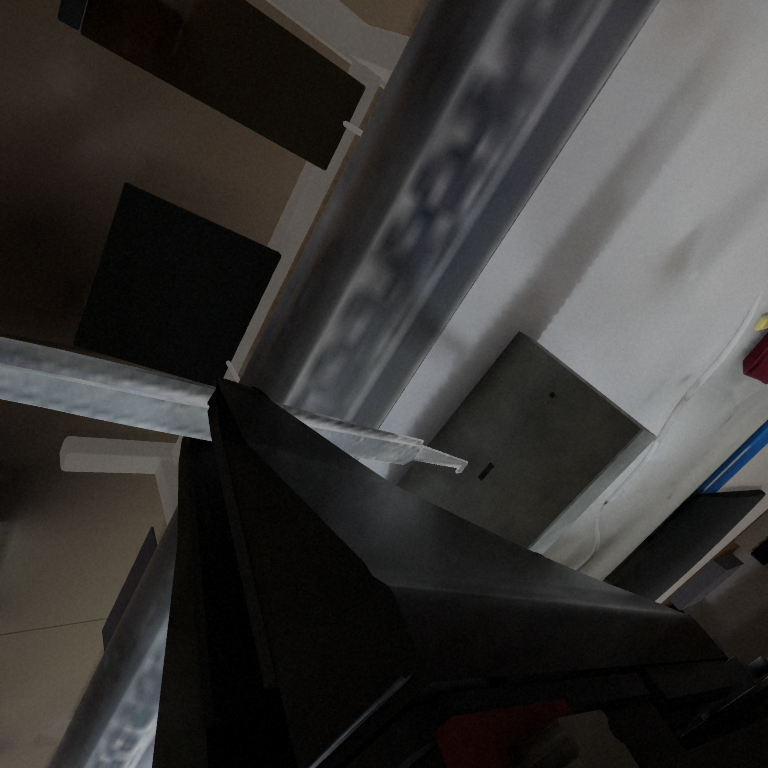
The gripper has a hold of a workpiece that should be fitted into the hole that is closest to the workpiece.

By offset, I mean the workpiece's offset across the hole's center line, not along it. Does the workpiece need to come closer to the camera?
Yes.
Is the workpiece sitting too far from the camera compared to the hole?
Yes
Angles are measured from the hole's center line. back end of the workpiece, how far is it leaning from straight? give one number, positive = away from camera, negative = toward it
-3°
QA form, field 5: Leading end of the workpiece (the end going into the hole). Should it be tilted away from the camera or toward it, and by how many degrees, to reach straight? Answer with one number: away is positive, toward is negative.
-3°
